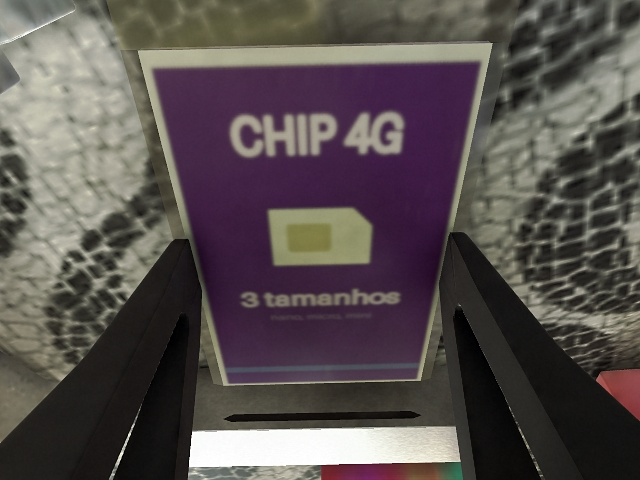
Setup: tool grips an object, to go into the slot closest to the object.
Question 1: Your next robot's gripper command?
It's lined up and straight, so slide it straight in.
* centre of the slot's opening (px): (322, 416)
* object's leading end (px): (322, 380)
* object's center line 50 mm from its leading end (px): (319, 245)
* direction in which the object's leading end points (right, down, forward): [0.01, 0.79, 0.61]
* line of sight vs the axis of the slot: 29.3°
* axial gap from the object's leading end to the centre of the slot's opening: 20.3 mm
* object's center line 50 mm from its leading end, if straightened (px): (318, 247)
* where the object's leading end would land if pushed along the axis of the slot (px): (323, 417)
